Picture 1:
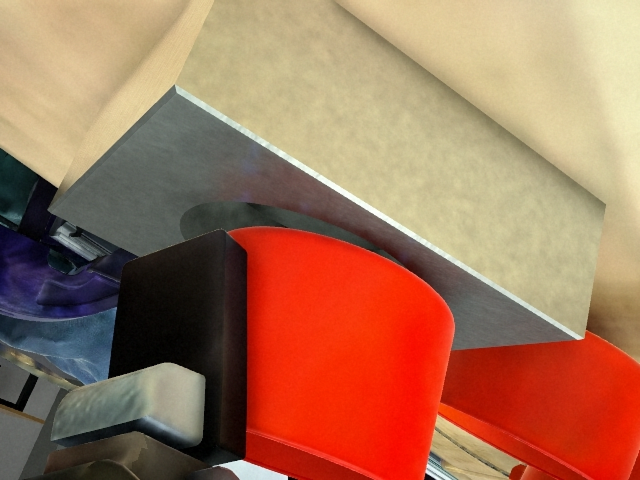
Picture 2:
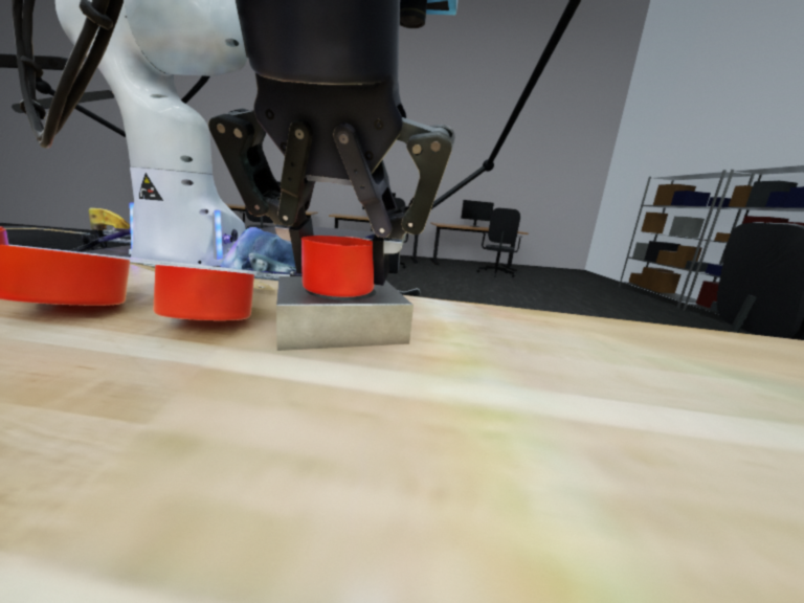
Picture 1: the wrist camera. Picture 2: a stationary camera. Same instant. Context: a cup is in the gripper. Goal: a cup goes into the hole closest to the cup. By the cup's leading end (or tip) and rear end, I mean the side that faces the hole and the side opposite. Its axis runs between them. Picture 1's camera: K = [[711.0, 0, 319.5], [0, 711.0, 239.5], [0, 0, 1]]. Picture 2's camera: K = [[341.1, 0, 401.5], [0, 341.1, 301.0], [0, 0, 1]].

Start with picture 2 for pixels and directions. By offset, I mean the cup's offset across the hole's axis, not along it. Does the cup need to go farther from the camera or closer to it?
Farther from the camera, by 10 mm.
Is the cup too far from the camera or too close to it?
Too close to the camera, by 10 mm.
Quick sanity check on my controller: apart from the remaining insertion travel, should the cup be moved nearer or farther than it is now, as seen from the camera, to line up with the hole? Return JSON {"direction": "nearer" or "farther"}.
{"direction": "farther"}
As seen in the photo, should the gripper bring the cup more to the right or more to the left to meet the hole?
It should bring it more to the right.
